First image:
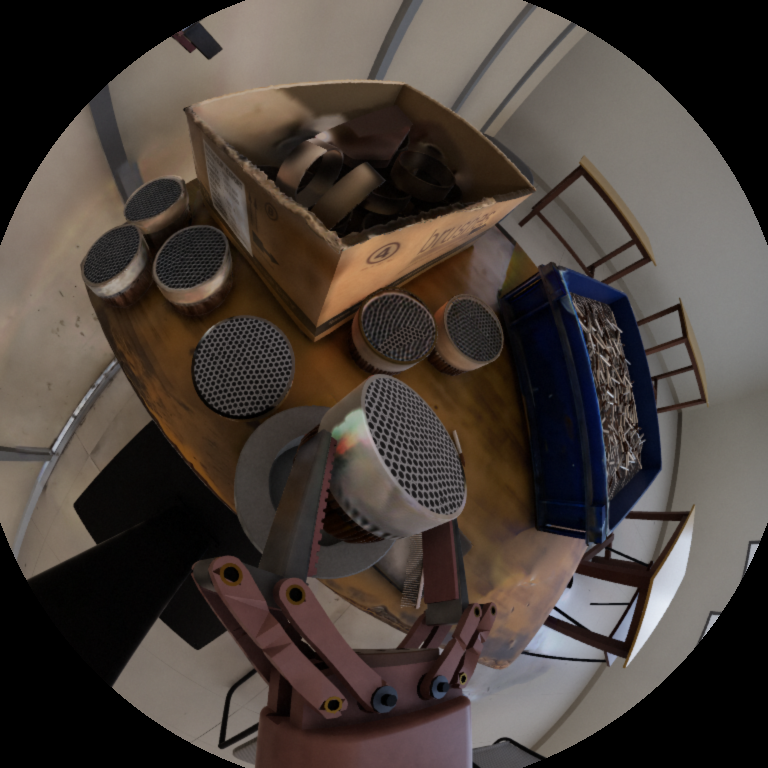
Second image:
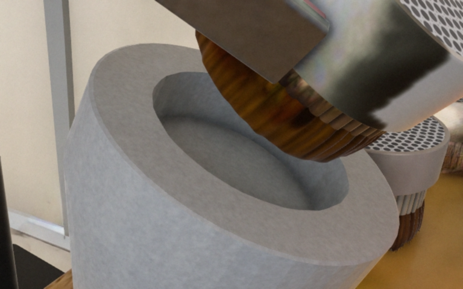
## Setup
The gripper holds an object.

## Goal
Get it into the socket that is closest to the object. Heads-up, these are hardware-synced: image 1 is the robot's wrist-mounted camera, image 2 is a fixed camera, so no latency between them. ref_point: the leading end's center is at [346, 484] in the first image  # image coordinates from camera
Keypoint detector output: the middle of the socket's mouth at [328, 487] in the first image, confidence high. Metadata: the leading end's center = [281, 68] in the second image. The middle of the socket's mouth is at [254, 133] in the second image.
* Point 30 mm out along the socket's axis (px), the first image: [344, 476]
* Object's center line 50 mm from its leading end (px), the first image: [411, 446]
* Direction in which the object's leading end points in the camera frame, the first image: [-0.72, 0.56, 0.41]
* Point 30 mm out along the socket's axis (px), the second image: [293, 67]
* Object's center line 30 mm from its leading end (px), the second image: [346, 14]
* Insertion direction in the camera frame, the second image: [-0.43, 0.77, 0.47]
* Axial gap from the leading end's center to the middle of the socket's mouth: 28.4 mm
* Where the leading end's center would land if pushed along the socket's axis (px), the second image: [245, 132]
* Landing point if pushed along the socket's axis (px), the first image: [330, 493]
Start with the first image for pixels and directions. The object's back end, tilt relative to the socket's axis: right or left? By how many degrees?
Right, 18 deg
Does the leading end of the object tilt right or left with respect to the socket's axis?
Left
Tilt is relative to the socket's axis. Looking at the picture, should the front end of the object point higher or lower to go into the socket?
higher
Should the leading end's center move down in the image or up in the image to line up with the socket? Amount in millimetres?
Up, 4.0 mm
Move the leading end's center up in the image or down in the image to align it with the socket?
Up
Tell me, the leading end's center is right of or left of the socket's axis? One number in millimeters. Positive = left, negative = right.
-1.8
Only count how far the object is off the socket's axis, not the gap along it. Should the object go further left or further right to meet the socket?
left
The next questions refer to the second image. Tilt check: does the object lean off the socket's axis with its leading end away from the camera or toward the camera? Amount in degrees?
Away, 13 deg
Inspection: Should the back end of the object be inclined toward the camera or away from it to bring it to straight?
The back end should be inclined 13° away from the camera.
